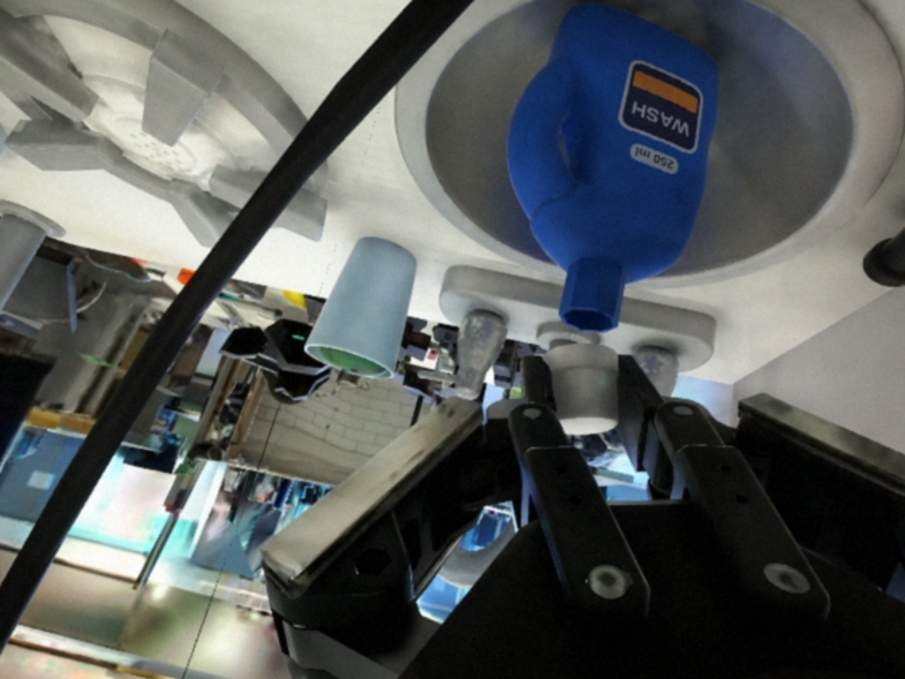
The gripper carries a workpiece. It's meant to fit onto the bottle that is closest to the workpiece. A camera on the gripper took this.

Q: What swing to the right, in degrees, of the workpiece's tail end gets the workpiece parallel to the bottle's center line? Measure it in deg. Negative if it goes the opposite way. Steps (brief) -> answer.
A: Leading end at (578, 358)
20 mm back along its center line: (582, 417)
If it were straight, that would be at (567, 417)
The difference has a component of 15.3 px to the right
At about 3.23 px/mm, that's 15.3 / 3.23 = 4.7 mm
Its tail end leans asin(4.7 / 20) = 14° that way, so its leading end points to the left
=> -14

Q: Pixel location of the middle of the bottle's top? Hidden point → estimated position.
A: (587, 320)

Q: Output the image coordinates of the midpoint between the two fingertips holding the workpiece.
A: (575, 380)

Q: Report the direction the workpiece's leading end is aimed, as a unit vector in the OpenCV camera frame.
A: [0.00, -0.92, 0.39]

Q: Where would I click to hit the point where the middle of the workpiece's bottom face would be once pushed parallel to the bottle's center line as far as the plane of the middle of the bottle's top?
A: (585, 319)
